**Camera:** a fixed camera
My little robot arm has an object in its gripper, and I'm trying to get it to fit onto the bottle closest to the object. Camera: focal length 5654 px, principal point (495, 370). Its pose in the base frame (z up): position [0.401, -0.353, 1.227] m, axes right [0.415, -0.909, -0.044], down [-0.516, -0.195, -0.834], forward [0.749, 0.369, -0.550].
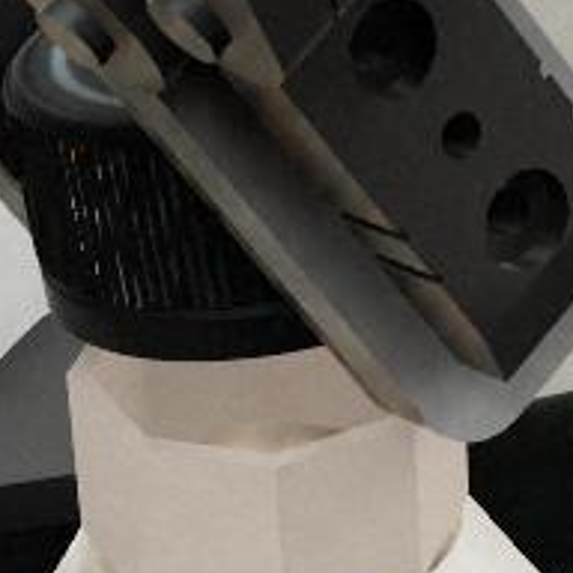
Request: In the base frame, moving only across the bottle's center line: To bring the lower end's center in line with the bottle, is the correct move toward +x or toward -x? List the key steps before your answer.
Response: Move to the right ≈ -1.8 mm, along [0.48, -0.88, 0.00]
Move away from the viewer ≈ -2.7 mm, along [0.88, 0.48, 0.00]
x: -1.8 × 0.48 + -2.7 × 0.88 = -3.2 mm
So: -x

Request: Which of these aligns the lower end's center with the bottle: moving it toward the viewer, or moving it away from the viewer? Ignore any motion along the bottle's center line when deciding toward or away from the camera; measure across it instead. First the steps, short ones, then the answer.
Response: Lower end at (283, 253), bottle at (263, 357)
Gap along the axis ≈ 6.3 mm
Pushed straight on, it lands at (289, 333)
Its miss has a component of 21.9 px away from the viewer
Scale that way ≈ 8.23 px/mm
Offset = 21.9 / 8.23 = 2.7 mm
So: Toward

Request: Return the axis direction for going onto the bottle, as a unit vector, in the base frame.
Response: [0.00, 0.00, -1.00]

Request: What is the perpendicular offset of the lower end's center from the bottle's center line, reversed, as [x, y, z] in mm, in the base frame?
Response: [-3.2, 0.3, 0.0]

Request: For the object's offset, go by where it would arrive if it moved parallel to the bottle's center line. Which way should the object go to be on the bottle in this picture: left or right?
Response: left

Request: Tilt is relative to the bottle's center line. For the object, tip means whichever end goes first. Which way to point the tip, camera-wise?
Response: Away from the camera.

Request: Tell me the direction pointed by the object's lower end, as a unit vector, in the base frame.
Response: [-0.07, -0.17, -0.98]

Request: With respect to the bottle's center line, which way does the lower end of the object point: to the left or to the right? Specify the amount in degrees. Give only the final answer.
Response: Right, 7°

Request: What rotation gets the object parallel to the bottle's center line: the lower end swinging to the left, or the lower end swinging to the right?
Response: Left
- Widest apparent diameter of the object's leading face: 480 px
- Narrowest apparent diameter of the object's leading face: 192 px
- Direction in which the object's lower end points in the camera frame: [0.17, 0.89, 0.43]
